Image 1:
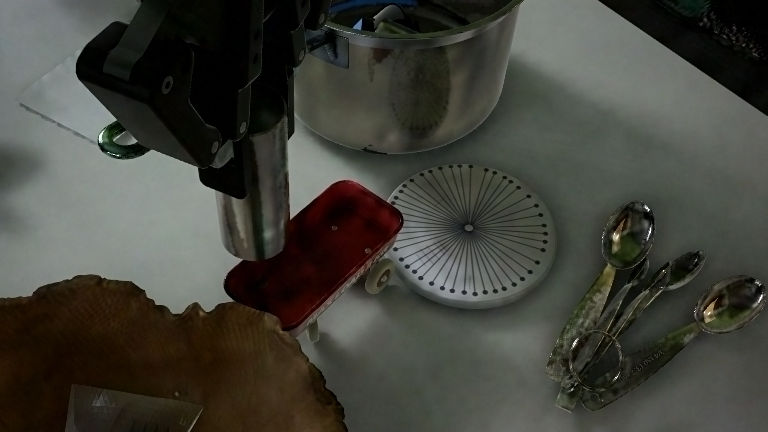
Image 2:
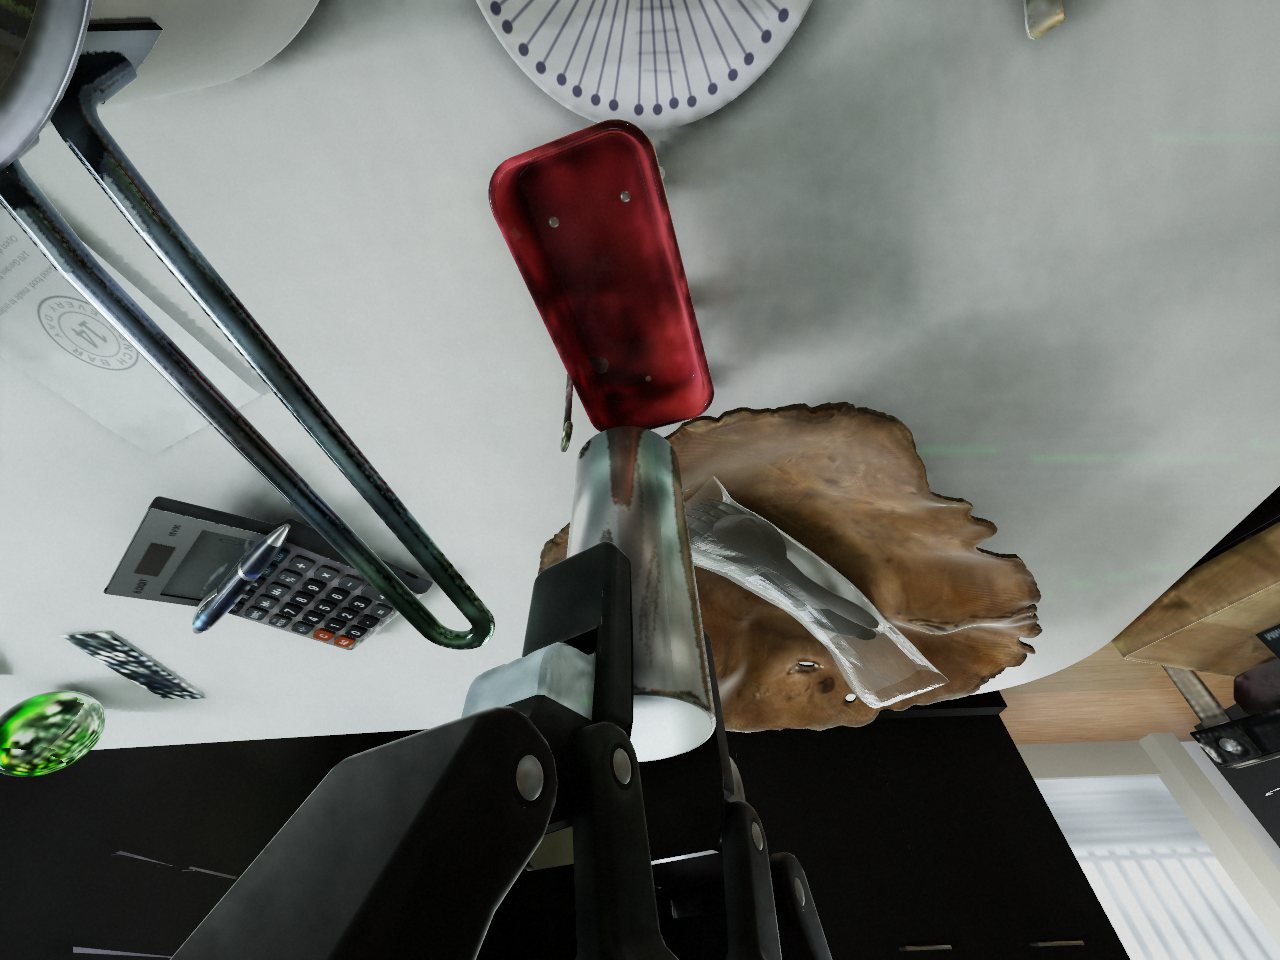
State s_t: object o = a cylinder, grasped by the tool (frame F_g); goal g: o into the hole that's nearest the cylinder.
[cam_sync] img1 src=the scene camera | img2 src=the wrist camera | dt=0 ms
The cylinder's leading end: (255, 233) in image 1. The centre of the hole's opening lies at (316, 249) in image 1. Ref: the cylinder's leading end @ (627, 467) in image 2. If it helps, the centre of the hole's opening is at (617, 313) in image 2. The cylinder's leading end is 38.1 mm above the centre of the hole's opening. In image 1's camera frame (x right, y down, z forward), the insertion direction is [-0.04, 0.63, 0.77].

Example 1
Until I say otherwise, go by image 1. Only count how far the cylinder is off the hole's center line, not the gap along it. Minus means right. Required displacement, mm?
-29 mm
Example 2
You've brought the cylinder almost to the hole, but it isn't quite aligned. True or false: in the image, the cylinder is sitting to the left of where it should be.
True
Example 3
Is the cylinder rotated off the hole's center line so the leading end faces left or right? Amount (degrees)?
2° left
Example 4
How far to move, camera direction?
17 mm away from the camera.
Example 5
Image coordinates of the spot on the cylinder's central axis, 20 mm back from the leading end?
(253, 206)
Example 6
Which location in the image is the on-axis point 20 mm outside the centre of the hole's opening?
(315, 225)
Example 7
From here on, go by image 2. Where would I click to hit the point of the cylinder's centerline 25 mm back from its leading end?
(628, 524)
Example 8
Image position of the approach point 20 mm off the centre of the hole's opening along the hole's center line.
(616, 342)
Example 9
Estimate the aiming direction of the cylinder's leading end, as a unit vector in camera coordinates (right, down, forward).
[-0.03, -0.66, 0.75]
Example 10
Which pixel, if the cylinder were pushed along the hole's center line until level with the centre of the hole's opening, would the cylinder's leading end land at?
(627, 399)
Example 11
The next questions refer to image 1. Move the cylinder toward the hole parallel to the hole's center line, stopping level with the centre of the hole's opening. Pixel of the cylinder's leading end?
(261, 280)
